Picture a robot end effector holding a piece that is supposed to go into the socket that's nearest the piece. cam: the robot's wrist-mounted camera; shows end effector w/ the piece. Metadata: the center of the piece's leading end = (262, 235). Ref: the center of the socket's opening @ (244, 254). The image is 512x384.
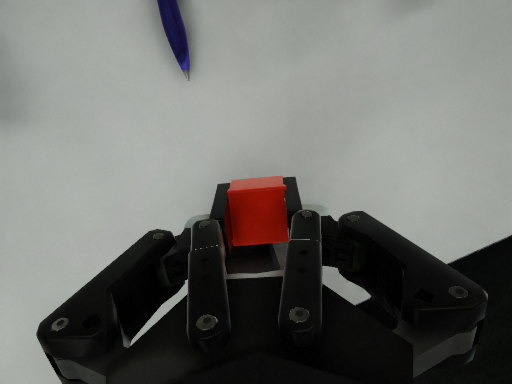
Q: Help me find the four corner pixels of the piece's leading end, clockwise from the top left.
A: (236, 228), (287, 224), (291, 242), (232, 247)
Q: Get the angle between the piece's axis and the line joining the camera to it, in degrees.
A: 70
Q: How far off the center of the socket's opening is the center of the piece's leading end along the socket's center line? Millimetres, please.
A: 19.1 mm
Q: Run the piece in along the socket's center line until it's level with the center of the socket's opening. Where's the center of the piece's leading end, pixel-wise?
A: (264, 261)
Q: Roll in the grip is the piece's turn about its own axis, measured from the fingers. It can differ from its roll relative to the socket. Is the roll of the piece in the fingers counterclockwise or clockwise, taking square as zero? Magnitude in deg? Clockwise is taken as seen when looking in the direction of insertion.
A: 1° counterclockwise
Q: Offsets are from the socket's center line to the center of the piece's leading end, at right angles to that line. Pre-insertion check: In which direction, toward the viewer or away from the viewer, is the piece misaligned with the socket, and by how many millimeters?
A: Toward the viewer, 7.6 mm
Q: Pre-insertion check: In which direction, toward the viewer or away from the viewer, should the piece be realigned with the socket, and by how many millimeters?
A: Away from the viewer, 7.6 mm
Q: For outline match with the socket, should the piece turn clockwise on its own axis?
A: No
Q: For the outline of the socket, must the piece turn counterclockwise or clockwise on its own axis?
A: Counterclockwise
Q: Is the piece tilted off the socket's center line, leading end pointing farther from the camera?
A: No
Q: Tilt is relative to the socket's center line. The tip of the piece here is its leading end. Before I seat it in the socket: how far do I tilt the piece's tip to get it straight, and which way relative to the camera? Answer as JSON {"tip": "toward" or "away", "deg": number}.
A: {"tip": "away", "deg": 19}
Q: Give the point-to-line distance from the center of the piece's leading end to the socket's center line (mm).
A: 13.6
